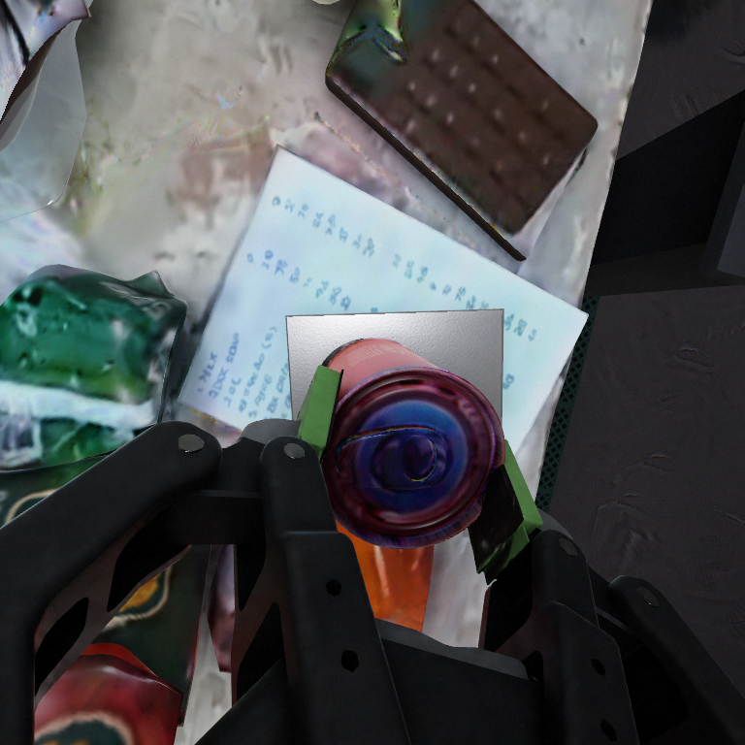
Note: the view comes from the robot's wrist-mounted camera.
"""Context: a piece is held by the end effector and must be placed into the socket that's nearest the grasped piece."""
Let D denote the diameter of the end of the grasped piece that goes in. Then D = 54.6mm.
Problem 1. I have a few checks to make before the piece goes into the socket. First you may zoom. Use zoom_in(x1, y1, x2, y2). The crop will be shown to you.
zoom_in(230, 280, 450, 500)
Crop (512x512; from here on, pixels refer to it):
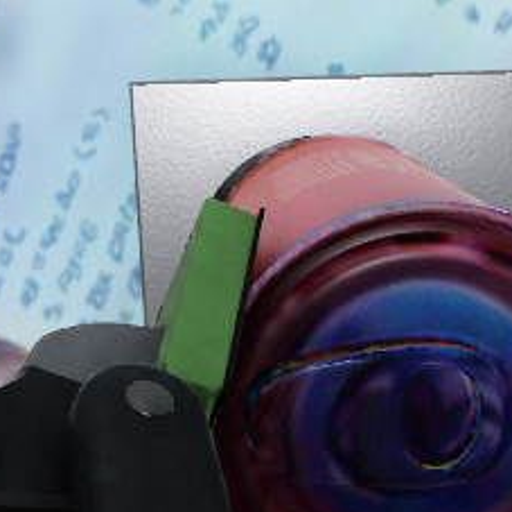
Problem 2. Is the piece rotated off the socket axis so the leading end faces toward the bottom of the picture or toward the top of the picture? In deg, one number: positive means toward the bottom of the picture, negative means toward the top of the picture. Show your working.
Leading end at (338, 261)
50 mm back along its center line: (377, 331)
If it were straight, that would be at (373, 322)
The difference has a component of 9.6 px toward the bottom of the picture
At about 6.16 px/mm, that's 9.6 / 6.16 = 1.6 mm
Its rear end leans asin(1.6 / 50) = 2° that way, so its leading end points toward the top of the picture
Answer: -2
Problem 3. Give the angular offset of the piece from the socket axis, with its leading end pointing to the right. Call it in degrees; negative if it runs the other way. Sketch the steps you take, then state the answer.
Leading end at (338, 261)
50 mm back along its center line: (377, 331)
If it were straight, that would be at (373, 322)
The difference has a component of 4.1 px to the right
At about 6.24 px/mm, that's 4.1 / 6.24 = 0.7 mm
Its rear end leans asin(0.7 / 50) = 1° that way, so its leading end points to the left
Answer: -1
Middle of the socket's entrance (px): (323, 263)
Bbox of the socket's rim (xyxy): [194, 135, 449, 386]
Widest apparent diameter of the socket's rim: 257 px
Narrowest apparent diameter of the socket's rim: 249 px
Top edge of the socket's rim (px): (323, 134)
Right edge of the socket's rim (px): (449, 260)
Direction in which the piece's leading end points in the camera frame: [-0.12, -0.17, 0.98]
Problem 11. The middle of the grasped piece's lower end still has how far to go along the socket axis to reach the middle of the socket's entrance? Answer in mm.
Unclear from nearly end-on: about 0 to 10 mm. A side view would help.
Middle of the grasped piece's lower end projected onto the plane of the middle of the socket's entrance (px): (335, 256)
